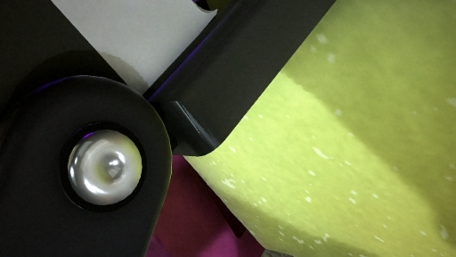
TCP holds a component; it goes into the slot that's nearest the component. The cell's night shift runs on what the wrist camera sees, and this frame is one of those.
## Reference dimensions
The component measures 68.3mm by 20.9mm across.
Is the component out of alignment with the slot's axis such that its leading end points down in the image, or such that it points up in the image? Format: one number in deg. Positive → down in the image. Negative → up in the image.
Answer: 1

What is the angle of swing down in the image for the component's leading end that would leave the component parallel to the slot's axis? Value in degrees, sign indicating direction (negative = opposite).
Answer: -1

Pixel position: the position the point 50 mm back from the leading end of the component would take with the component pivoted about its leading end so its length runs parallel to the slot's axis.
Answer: (414,126)

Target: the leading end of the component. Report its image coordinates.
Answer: (209,131)

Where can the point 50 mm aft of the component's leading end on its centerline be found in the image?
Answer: (379,125)

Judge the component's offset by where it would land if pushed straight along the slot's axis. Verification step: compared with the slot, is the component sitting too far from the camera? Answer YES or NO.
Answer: NO

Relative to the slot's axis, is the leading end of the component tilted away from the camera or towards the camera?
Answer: away

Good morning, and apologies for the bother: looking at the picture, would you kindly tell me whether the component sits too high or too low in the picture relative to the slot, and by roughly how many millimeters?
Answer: Too low, by 1.8 mm

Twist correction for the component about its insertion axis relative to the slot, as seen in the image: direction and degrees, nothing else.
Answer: clockwise 4°

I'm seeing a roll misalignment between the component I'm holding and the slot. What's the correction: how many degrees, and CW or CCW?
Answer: 4° CW

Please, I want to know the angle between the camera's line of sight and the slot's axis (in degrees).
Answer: 47 deg

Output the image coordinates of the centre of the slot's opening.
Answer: (205,124)

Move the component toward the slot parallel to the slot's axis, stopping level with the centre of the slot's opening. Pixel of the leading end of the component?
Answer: (188,131)

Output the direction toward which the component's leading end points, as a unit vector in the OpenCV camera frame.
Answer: [-0.58, 0.02, 0.81]
